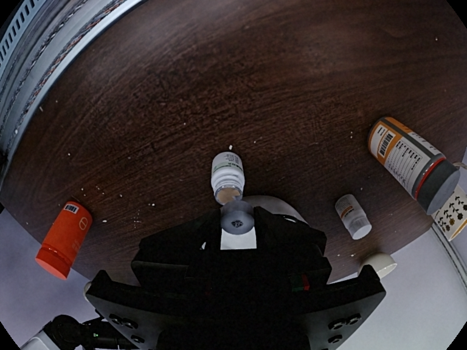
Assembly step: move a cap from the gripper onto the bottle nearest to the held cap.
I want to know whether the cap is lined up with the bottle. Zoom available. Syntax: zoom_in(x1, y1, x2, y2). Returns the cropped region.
zoom_in(180, 160, 280, 260)
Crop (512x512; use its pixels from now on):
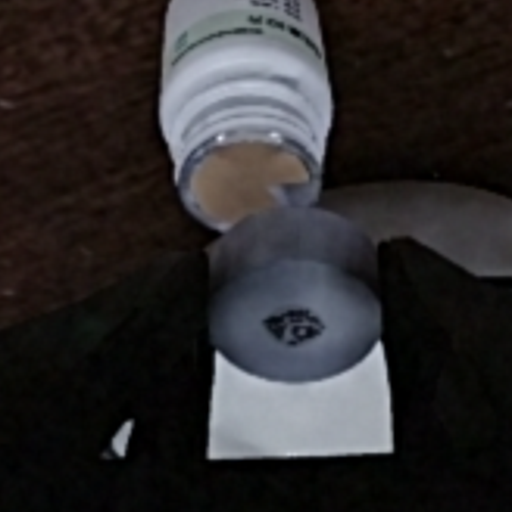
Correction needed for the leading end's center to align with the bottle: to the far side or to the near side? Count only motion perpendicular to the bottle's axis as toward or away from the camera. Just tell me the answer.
Near side
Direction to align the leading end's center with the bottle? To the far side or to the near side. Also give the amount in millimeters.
5.8 mm to the near side
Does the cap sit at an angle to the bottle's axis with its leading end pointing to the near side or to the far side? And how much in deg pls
7 degrees to the far side
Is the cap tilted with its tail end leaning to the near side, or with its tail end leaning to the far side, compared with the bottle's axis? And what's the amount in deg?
7 degrees to the near side
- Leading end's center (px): [295, 272]
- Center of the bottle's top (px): [250, 187]
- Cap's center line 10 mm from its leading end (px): [294, 318]
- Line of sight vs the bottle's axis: 43 degrees
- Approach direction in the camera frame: [-0.05, -0.59, 0.80]
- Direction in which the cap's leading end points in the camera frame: [0.02, -0.50, 0.87]
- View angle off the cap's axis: 41 degrees
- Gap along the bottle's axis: 13.2 mm
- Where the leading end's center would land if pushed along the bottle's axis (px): [289, 210]
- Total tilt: 8 degrees
